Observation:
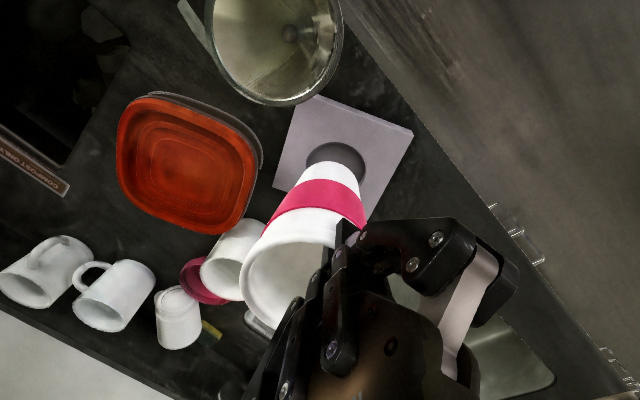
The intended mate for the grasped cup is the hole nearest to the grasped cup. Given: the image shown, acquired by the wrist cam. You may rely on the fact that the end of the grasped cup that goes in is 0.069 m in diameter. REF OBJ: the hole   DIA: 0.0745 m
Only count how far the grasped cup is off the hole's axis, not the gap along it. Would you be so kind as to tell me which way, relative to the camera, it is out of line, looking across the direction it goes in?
Away from the camera
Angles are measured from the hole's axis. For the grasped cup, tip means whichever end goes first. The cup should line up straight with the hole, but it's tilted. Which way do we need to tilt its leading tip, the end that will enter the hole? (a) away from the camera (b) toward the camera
b
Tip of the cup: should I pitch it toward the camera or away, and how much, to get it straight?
Toward, 4°
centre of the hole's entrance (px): (334, 171)
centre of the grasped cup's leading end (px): (328, 189)
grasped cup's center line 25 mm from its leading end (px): (326, 198)
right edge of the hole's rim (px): (365, 176)
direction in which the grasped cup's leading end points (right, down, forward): [0.11, -0.45, 0.88]
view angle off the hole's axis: 25 degrees
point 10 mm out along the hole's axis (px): (334, 175)
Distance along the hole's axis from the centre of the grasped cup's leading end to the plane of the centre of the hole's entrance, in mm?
Unclear at this size: probably 27 to 63 mm. A closer look would help.
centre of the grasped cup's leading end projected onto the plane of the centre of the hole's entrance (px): (330, 176)
